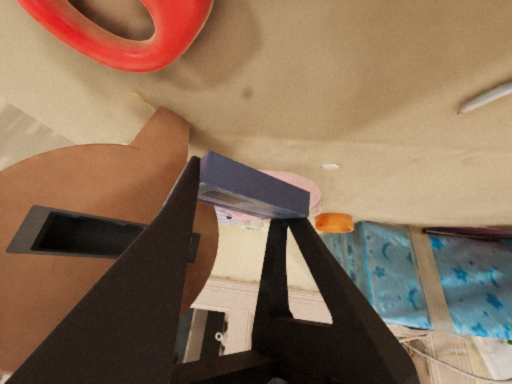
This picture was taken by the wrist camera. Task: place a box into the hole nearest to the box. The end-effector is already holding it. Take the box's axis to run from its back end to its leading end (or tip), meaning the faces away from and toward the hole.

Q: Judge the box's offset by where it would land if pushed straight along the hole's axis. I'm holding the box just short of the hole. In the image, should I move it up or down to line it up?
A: down
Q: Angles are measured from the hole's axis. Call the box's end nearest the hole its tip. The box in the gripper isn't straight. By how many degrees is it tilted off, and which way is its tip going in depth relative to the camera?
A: 12°, tip away from the camera
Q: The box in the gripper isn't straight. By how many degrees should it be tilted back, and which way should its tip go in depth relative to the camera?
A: 12°, tip toward the camera
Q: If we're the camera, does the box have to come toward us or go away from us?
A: toward us
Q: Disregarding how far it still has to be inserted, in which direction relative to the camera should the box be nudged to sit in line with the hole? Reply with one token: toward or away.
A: toward
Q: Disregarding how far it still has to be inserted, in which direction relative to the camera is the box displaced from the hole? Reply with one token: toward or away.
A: away
